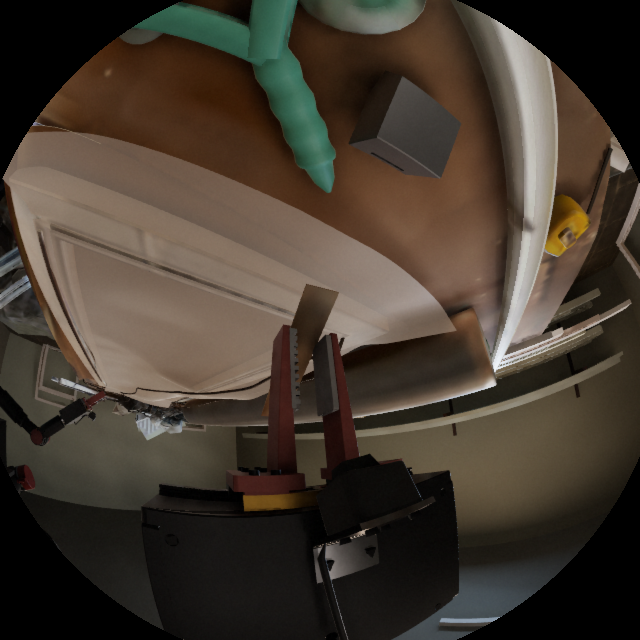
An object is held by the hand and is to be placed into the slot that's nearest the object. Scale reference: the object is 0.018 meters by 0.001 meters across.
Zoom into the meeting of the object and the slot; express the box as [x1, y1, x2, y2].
[170, 60, 540, 430]
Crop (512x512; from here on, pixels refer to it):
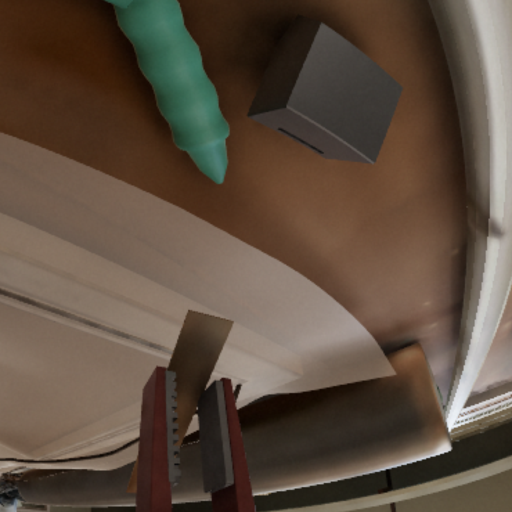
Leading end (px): (211, 316)
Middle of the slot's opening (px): (301, 140)
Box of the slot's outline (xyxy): [276, 128, 324, 153]
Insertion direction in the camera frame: [0.34, -0.83, -0.44]
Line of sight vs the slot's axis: 75 deg
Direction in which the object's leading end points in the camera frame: [0.35, -0.83, -0.43]
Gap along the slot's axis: 72.2 mm
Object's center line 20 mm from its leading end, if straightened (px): (194, 361)
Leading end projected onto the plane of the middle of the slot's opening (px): (287, 127)

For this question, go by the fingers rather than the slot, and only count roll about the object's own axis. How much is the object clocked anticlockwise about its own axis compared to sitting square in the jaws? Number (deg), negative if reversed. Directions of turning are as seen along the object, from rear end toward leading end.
1

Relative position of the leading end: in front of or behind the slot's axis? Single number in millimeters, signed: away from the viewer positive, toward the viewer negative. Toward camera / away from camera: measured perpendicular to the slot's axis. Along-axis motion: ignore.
-9.8
